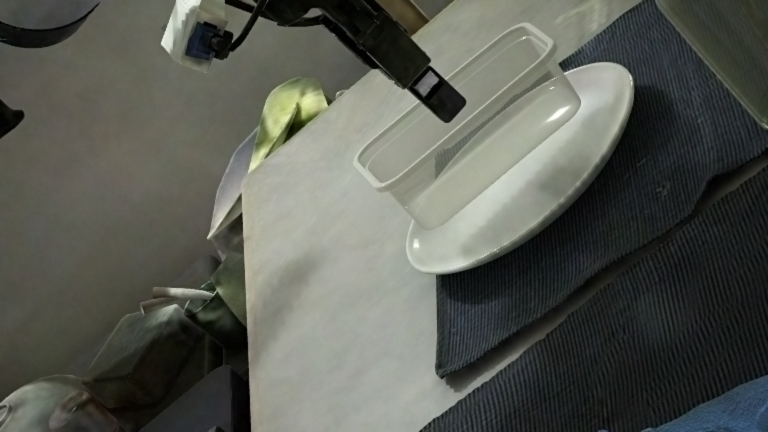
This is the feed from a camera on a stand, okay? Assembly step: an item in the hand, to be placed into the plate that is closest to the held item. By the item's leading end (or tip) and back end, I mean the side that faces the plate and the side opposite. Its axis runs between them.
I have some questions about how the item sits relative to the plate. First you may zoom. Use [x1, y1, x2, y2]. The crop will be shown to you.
[310, 0, 730, 420]
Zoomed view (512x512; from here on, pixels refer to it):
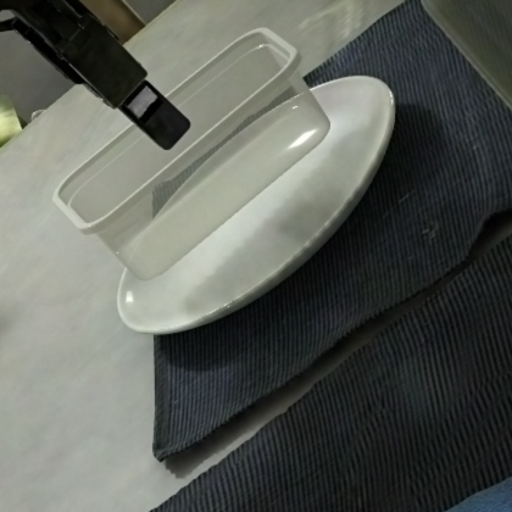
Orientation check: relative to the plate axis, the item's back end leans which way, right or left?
Right
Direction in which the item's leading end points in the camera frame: [0.59, 0.73, 0.33]
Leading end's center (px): [225, 192]
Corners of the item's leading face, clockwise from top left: [114, 252], [296, 101], [341, 129], [150, 287]
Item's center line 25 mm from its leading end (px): [199, 158]
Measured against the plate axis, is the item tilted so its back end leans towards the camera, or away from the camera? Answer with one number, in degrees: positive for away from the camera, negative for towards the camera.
1
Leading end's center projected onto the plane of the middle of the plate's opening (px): [242, 210]
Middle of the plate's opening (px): [253, 200]
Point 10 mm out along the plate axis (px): [242, 188]
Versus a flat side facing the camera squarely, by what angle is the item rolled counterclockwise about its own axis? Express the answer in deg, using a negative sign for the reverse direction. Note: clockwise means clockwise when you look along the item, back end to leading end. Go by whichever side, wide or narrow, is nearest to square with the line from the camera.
5
